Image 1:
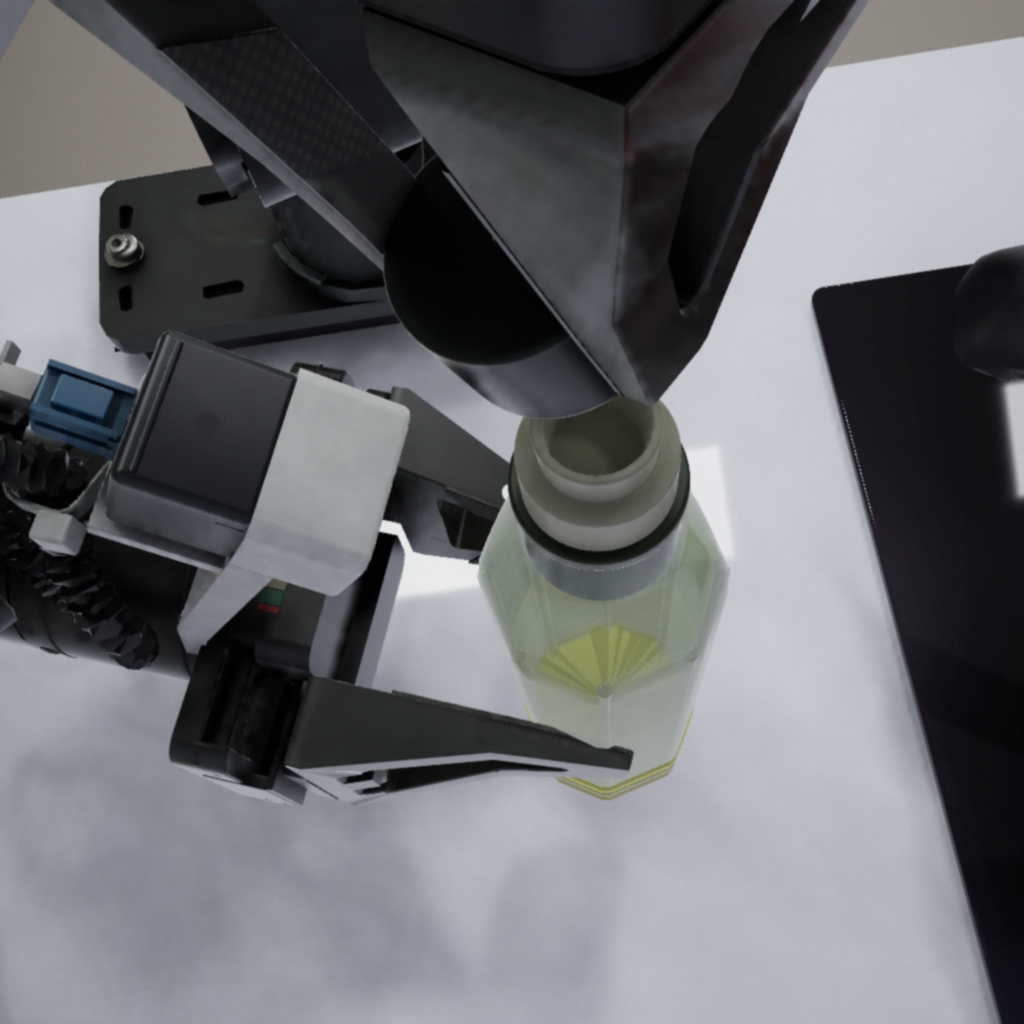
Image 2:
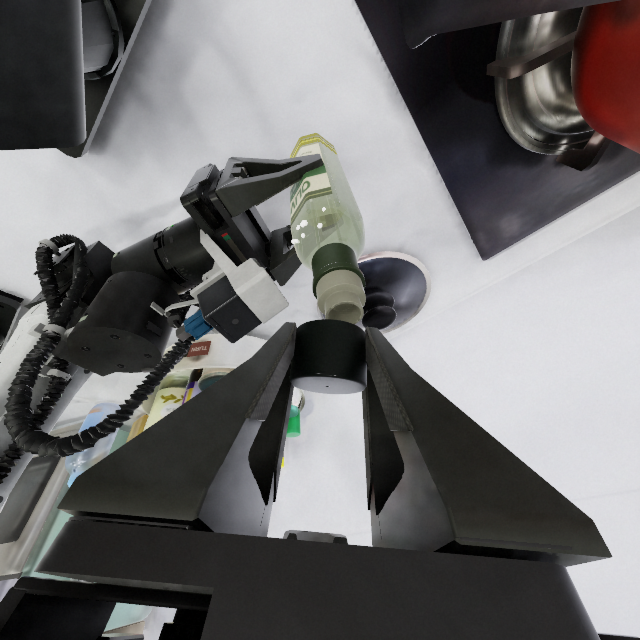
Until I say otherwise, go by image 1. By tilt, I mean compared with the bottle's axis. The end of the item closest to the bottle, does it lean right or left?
It leans right.
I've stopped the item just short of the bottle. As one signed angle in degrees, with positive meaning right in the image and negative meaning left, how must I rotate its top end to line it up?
16.5°
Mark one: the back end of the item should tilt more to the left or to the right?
right
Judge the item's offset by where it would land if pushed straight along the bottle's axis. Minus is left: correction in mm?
4 mm
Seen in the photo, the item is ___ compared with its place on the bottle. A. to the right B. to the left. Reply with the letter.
B
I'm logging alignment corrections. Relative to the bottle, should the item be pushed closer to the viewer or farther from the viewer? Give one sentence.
It should be pushed closer to the viewer.
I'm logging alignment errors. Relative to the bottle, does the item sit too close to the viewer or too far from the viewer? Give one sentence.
It sits too far from the viewer.
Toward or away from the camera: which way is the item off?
Away from the camera
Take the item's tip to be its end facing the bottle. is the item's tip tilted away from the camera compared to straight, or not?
yes
